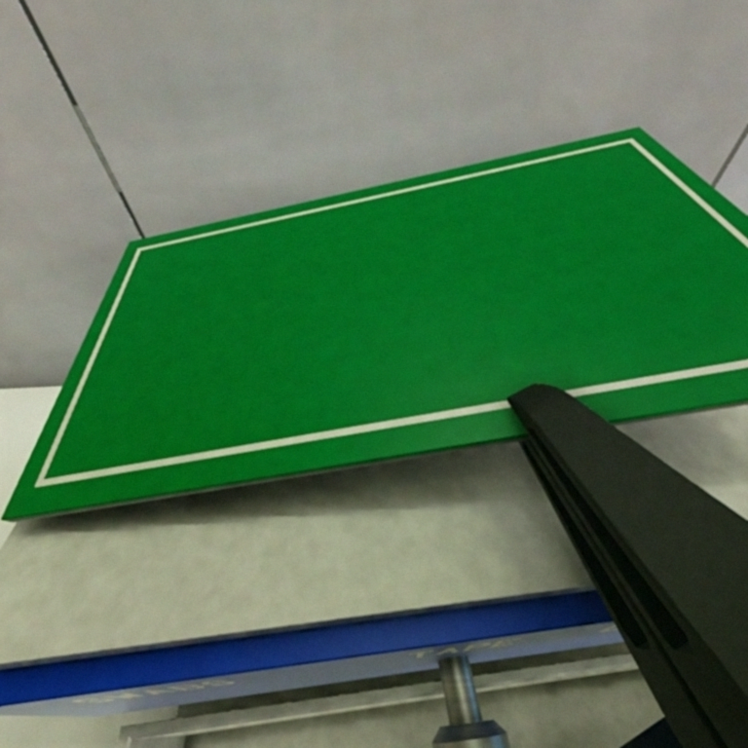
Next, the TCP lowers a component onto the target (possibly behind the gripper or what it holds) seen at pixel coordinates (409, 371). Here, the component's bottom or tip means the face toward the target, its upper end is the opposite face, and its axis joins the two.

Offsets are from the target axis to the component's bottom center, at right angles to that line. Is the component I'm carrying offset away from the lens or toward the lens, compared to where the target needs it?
It's offset away from the lens.

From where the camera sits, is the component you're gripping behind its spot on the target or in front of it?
Behind

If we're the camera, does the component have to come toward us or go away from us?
toward us

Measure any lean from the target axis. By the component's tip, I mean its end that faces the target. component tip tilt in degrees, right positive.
7

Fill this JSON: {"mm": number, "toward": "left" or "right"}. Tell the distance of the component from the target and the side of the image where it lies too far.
{"mm": 9, "toward": "left"}

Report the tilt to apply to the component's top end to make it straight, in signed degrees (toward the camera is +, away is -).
-12°
